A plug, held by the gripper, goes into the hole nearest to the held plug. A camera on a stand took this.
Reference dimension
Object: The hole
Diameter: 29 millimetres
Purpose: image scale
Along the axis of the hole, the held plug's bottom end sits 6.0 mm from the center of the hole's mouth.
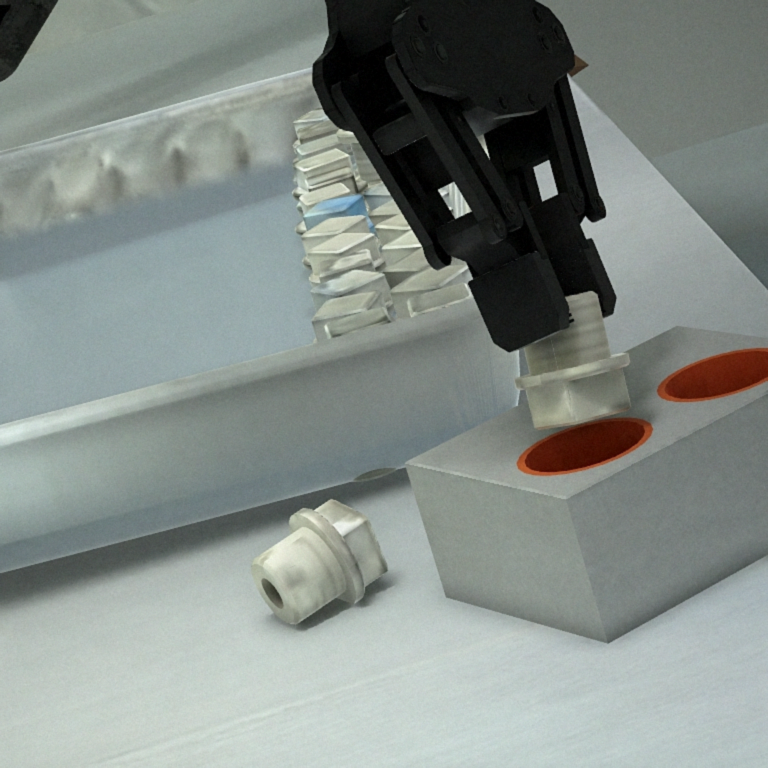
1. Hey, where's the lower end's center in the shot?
[583, 420]
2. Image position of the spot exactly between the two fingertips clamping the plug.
[564, 343]
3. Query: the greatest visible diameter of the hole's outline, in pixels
124 px
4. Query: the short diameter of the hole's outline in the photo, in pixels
40 px
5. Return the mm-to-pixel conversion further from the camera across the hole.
1.4
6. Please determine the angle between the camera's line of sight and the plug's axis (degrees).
87°
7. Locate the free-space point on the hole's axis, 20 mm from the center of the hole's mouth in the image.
[561, 367]
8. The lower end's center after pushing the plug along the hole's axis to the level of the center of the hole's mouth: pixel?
[590, 443]
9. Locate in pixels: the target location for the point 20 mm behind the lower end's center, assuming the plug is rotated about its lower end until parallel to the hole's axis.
[560, 341]
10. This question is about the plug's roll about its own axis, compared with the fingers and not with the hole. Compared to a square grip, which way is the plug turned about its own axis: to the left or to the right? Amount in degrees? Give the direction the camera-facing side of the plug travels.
left, 30°
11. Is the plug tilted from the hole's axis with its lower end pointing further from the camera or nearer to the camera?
nearer
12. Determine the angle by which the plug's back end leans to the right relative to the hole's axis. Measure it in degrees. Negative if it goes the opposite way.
3
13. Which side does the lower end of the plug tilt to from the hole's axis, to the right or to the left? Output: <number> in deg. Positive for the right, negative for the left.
-3
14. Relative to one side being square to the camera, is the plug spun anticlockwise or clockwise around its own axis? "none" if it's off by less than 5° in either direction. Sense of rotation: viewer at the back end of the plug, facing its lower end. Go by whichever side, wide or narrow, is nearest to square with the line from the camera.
anticlockwise
